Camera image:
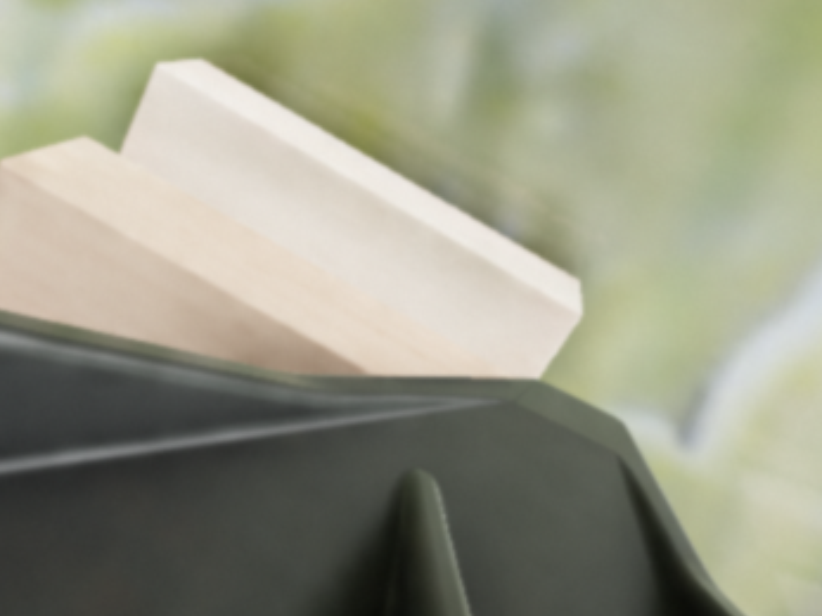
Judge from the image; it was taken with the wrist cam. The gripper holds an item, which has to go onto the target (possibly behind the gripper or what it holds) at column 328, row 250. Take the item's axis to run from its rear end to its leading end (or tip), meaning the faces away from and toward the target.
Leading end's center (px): x=311, y=362
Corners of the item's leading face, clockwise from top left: x=85, y=134, x=636, y=443, x=532, y=585, x=30, y=292
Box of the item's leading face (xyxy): [30, 134, 636, 585]

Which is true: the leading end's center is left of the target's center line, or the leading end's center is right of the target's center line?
Right

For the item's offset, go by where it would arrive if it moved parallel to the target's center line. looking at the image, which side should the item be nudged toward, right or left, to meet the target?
left

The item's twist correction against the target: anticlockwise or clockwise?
The twist correction is clockwise.

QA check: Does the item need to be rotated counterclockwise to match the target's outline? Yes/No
No
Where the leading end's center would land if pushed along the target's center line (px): x=363, y=292
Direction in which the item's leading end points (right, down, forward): [0.21, -0.25, 0.94]

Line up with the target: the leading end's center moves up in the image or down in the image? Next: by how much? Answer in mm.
6 mm up

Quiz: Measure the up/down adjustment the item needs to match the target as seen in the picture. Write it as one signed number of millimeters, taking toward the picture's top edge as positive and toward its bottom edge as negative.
+6 mm
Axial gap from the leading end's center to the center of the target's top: 25 mm
